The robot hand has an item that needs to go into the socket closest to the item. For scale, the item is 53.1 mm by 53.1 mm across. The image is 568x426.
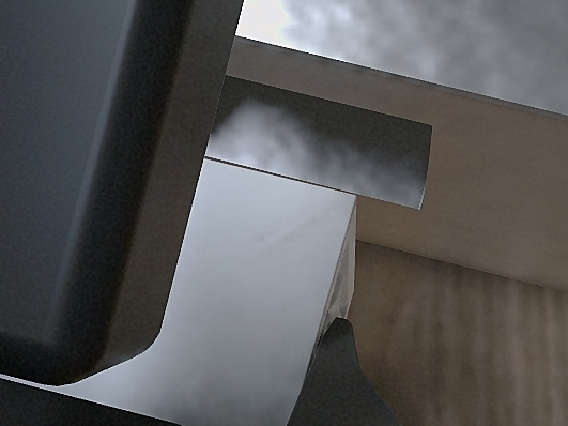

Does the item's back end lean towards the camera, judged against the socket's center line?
Yes
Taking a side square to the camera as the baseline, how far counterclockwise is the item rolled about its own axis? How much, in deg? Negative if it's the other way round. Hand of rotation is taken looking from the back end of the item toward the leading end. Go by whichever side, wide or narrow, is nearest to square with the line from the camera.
+12
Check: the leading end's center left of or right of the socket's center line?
Left
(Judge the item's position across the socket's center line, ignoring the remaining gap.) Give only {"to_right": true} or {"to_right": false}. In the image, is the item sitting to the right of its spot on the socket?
{"to_right": false}
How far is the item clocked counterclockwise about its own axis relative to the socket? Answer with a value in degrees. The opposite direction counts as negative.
0
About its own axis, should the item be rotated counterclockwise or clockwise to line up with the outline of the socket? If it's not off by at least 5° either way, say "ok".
ok
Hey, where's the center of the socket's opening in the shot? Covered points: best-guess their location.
(300, 141)
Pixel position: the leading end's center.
(230, 216)
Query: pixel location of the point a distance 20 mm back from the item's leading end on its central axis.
(199, 307)
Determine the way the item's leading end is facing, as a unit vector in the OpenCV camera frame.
[0.23, -0.87, 0.44]
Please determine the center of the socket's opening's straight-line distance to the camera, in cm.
23.1 cm
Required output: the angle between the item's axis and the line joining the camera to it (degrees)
70
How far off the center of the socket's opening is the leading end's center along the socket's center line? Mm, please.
19.3 mm
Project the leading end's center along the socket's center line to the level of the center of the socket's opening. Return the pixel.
(257, 130)
